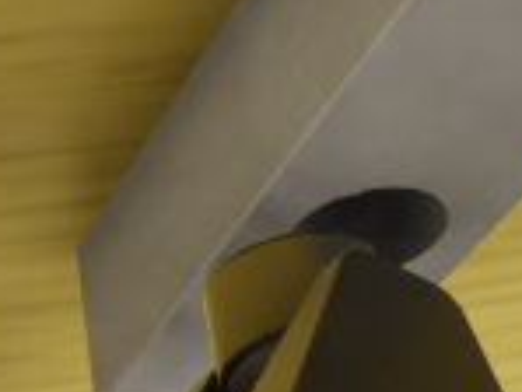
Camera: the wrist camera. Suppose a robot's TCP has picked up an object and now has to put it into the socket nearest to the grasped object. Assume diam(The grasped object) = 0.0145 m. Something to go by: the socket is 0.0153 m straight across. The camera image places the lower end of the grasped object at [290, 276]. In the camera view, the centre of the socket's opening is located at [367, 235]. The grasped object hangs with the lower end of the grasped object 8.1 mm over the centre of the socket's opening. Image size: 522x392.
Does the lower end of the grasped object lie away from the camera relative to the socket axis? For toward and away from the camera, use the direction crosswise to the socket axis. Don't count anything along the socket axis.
No
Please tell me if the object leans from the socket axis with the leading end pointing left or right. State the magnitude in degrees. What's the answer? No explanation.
Left, 1 degree
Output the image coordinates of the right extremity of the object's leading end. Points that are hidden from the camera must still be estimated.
[376, 253]
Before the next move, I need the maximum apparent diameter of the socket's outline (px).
168 px
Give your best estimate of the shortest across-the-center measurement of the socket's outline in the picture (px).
84 px
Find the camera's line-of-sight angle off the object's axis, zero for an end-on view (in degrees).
61 degrees
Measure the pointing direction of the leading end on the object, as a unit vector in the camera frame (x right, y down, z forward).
[-0.24, -0.76, 0.61]
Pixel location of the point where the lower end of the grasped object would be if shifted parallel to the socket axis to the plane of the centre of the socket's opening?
[272, 194]
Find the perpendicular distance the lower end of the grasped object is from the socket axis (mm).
12.8 mm
